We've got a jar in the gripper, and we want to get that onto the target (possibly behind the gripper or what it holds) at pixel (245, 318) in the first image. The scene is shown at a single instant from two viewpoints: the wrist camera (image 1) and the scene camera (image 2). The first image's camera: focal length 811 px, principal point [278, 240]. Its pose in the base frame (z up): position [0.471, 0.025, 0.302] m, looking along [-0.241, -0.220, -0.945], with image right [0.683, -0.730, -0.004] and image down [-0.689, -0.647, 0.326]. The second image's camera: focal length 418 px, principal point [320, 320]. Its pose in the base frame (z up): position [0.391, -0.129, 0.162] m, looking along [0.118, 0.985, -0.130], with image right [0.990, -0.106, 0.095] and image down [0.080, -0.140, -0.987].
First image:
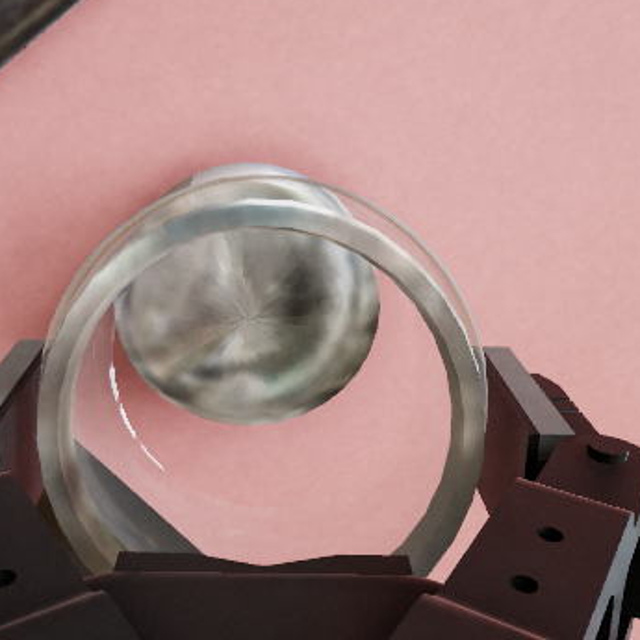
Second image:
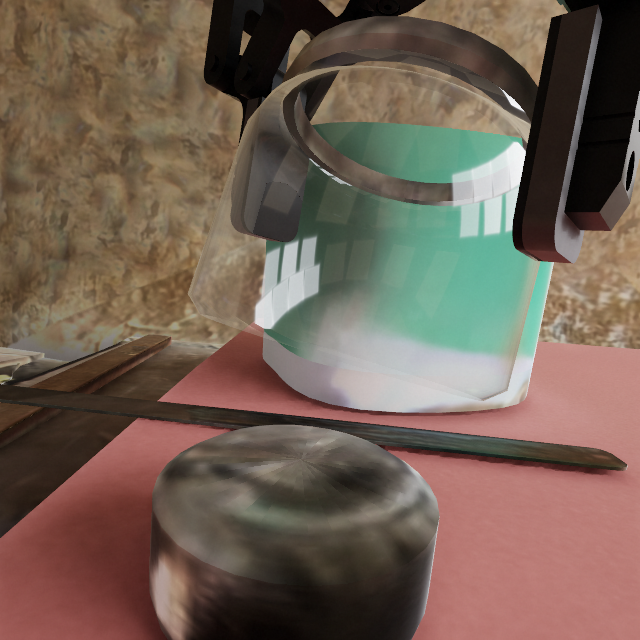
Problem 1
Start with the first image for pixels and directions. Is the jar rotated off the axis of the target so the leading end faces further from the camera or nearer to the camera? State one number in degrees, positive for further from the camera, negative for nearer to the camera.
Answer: 18
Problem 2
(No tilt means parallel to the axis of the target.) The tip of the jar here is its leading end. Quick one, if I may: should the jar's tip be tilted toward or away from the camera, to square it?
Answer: Toward
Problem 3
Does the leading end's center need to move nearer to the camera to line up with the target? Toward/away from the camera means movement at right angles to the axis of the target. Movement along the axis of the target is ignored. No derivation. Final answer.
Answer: no
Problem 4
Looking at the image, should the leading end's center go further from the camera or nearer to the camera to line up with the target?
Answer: further
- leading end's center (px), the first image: [266, 356]
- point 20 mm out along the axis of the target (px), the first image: [241, 353]
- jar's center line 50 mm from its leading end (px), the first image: [262, 407]
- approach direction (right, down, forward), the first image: [0.00, -0.33, 0.95]
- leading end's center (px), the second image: [338, 358]
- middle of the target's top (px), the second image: [300, 460]
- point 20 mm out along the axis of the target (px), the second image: [308, 384]
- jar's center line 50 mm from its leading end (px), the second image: [394, 170]
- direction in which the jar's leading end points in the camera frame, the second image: [-0.29, 0.95, -0.10]
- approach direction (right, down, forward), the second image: [-0.09, 0.99, 0.13]
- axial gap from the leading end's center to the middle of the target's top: 28 mm
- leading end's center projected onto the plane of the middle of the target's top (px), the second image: [327, 465]
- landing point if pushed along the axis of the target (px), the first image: [268, 306]
